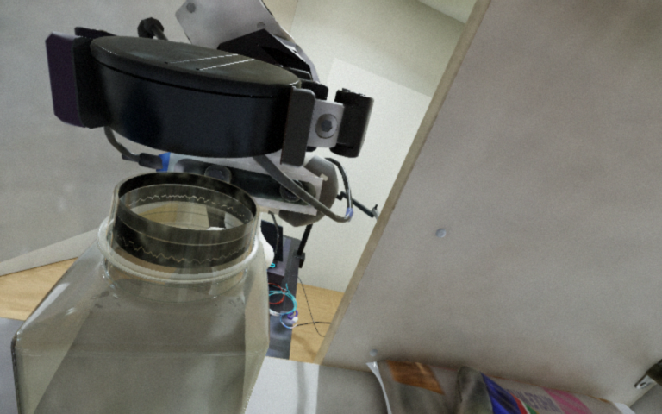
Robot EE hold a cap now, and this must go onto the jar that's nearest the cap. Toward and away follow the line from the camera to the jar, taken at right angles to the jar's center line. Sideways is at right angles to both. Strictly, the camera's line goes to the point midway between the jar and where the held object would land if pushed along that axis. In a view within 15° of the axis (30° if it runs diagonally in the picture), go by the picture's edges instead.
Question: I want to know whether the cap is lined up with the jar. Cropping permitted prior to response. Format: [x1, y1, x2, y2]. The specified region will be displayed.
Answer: [60, 30, 380, 350]
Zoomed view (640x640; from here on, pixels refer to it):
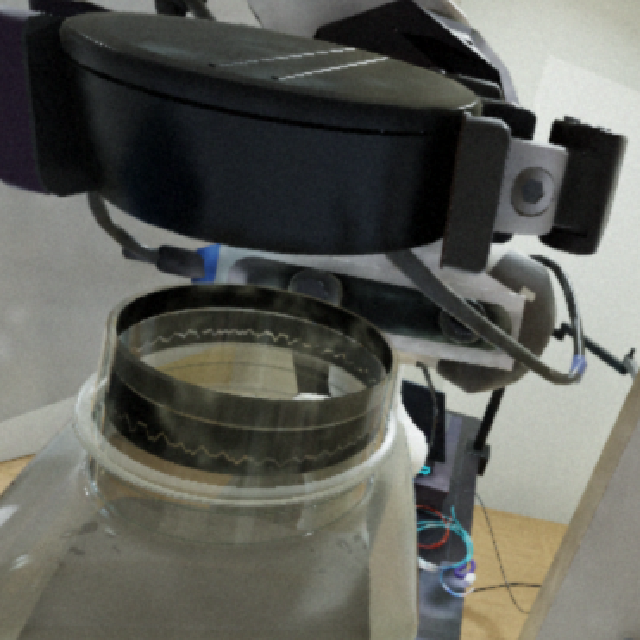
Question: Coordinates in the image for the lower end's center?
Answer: x=300, y=186
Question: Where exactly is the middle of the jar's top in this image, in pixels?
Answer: x=269, y=334
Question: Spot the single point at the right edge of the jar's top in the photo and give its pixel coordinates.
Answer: x=400, y=354
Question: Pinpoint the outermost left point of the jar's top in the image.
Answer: x=109, y=308
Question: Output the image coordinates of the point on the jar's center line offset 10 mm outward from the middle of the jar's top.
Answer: x=278, y=285
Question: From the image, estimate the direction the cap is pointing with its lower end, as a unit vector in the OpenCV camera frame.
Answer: [-0.22, 0.83, 0.51]
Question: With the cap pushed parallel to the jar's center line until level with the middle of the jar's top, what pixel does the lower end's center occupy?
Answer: x=272, y=341
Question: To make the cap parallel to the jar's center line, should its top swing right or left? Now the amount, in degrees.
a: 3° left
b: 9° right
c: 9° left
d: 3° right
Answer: b
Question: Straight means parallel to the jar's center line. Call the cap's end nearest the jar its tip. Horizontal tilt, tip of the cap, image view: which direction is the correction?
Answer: Left
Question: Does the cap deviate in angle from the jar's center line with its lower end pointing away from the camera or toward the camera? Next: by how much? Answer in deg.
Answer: 7° away
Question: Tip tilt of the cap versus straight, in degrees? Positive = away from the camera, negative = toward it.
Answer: +7°
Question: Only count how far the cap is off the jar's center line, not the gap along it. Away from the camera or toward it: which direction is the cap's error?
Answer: Toward the camera.
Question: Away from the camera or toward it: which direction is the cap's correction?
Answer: Away from the camera.
